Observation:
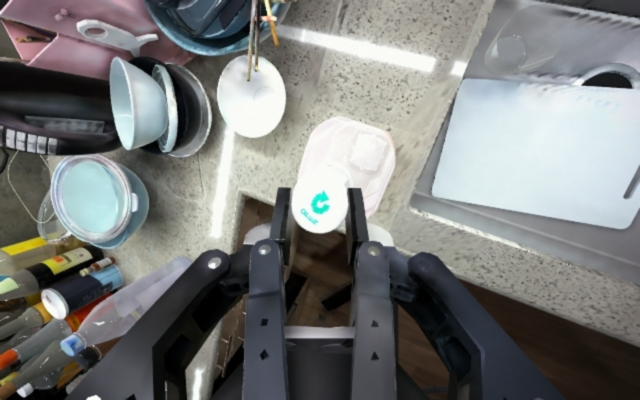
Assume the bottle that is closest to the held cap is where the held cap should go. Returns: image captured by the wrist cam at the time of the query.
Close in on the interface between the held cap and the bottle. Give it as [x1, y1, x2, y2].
[270, 140, 370, 240]
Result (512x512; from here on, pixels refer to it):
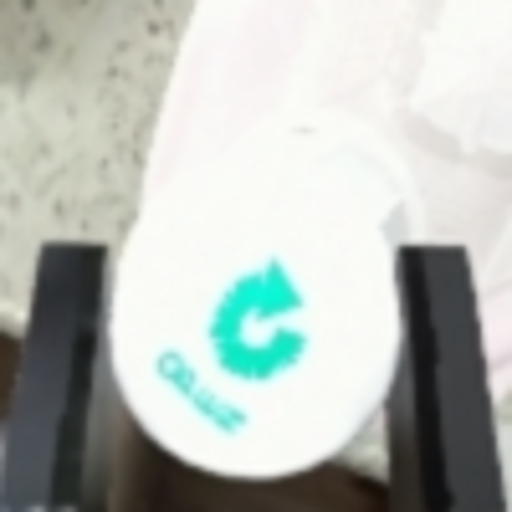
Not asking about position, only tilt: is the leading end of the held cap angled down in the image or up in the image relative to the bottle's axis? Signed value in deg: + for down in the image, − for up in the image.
2
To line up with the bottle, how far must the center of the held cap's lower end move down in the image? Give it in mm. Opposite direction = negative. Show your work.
Leading end at [256, 291], bottle at [271, 258]
Gap along the axis ≈ 6.3 mm
Pushed straight on, it lands at [270, 279]
Its miss has a component of 20.4 px down in the image
Scale that way ≈ 7.83 px/mm
Offset = 20.4 / 7.83 = 2.6 mm
Answer: -2.6
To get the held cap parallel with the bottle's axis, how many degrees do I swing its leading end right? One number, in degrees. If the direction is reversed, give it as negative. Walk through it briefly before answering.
Leading end at [256, 291]
20 mm back along its center line: [258, 334]
If it were straight, that would be at [204, 339]
The difference has a component of 52.6 px right
At about 9.2 px/mm, that's 52.6 / 9.2 = 5.7 mm
Its back end leans asin(5.7 / 20) = 17° that way, so its leading end points left
Answer: 17
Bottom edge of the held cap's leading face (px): [256, 423]
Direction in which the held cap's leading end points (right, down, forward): [-0.01, -0.24, 0.97]
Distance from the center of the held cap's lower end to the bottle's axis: 2.6 mm
